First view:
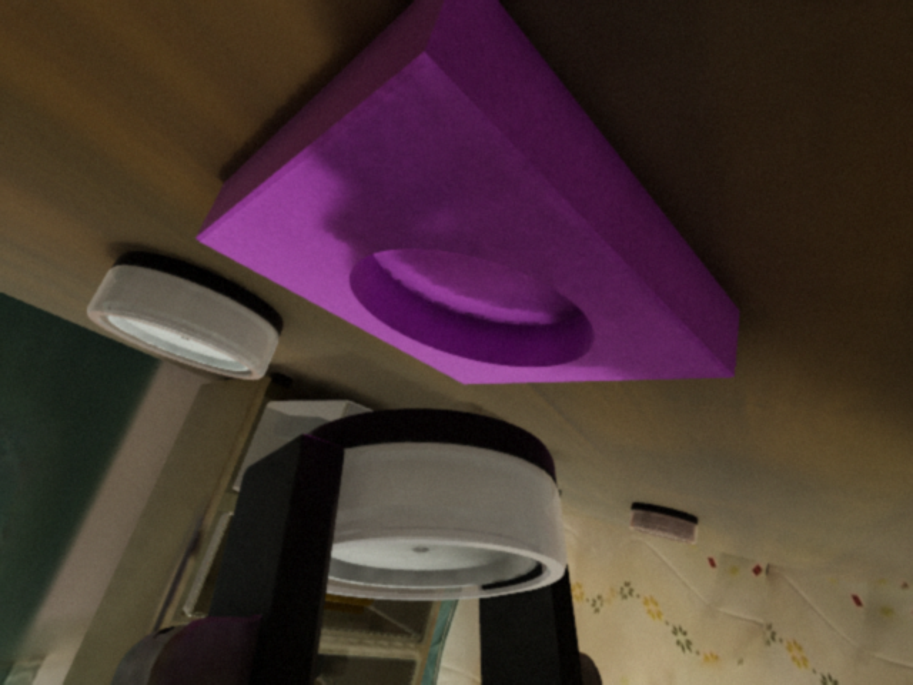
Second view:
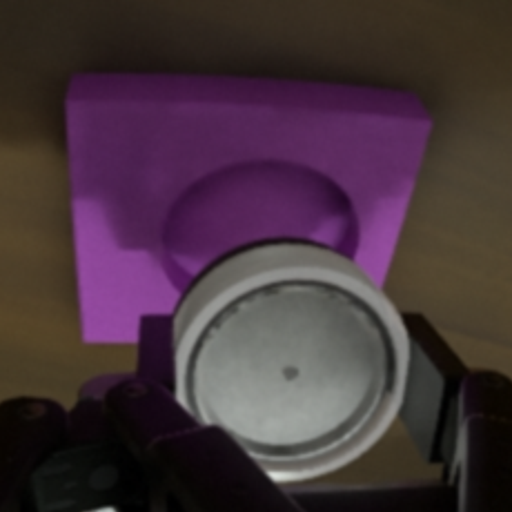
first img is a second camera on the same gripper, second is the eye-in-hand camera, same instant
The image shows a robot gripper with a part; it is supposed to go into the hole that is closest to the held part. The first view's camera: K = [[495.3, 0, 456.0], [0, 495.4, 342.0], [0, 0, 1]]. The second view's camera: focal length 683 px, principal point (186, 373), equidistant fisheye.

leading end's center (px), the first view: (423, 467)
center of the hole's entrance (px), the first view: (468, 319)
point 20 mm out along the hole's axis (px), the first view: (446, 395)
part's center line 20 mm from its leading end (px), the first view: (420, 561)
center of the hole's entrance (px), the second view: (259, 245)
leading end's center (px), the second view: (278, 341)
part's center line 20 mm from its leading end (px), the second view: (291, 377)
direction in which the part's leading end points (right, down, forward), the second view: [-0.04, -0.47, 0.88]
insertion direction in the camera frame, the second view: [-0.03, -0.76, 0.65]
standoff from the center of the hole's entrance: 37 mm
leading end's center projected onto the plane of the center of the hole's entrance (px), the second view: (262, 251)
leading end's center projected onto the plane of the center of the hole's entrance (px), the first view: (464, 322)
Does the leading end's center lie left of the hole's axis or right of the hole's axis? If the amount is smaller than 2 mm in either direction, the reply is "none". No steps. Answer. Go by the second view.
none
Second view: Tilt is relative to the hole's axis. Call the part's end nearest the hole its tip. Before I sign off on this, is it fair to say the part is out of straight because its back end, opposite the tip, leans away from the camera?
No
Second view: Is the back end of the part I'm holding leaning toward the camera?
Yes.
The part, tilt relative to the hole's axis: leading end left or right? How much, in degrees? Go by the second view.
left, 5°
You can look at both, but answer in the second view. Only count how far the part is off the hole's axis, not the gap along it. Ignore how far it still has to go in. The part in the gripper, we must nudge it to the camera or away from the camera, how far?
To the camera, 3 mm.
